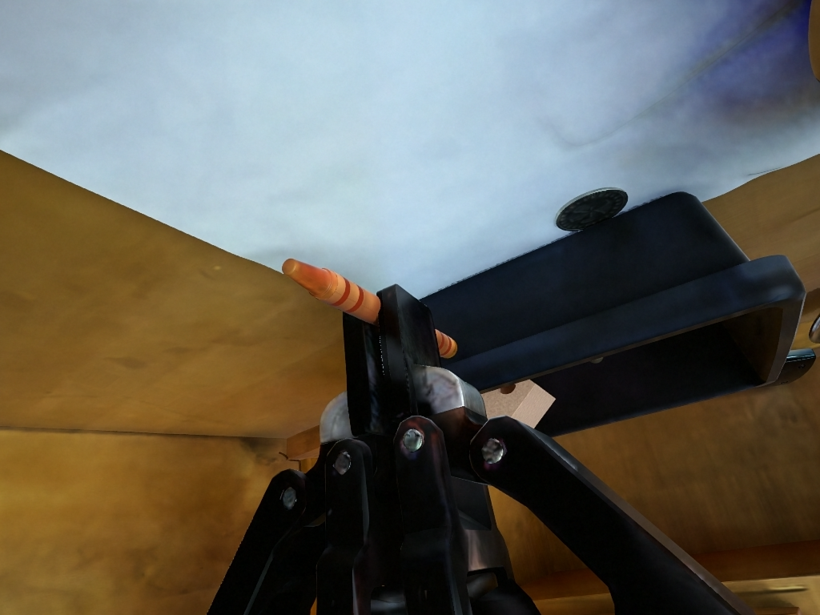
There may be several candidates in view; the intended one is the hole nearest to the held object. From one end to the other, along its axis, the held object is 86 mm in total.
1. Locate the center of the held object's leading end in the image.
(448, 348)
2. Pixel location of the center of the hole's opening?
(505, 383)
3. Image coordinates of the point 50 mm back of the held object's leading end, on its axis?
(375, 311)
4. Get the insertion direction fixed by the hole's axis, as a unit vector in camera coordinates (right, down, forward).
[0.46, 0.31, 0.83]
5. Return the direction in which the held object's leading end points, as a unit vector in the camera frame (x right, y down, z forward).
[0.47, 0.28, 0.83]
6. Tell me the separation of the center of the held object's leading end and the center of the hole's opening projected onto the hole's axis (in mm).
75 mm
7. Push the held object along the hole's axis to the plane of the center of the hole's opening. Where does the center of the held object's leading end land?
(508, 386)
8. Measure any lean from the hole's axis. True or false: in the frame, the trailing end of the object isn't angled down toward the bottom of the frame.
False
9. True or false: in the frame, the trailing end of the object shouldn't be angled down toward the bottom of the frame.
True
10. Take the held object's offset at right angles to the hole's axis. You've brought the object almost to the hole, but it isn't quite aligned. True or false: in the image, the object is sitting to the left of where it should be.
False
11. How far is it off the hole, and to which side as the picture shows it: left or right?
1 mm to the right
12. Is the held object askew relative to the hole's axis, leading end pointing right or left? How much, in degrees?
Right, 1°
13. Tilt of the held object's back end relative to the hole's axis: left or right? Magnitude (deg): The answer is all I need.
Left, 1°
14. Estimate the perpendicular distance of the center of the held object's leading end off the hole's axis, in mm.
2 mm
